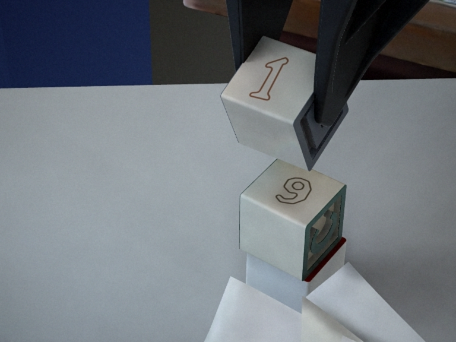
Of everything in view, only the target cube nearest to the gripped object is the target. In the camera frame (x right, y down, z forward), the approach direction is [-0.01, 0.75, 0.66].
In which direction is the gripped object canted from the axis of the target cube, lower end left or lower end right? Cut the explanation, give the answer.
right
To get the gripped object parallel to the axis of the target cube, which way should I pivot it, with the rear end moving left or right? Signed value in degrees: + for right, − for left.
+12.0
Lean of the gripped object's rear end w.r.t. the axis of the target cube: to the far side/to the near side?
near side
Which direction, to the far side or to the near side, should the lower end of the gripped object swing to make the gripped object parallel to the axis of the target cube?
near side
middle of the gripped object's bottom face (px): (294, 127)
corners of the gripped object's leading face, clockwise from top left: (279, 84), (349, 110), (309, 172), (238, 144)
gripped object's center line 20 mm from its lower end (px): (284, 96)
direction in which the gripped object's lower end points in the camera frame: [0.22, 0.53, 0.82]
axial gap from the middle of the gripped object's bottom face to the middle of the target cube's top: 30 mm
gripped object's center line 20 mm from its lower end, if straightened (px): (296, 84)
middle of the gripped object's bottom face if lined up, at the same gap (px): (297, 129)
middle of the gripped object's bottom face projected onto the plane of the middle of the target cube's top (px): (290, 187)
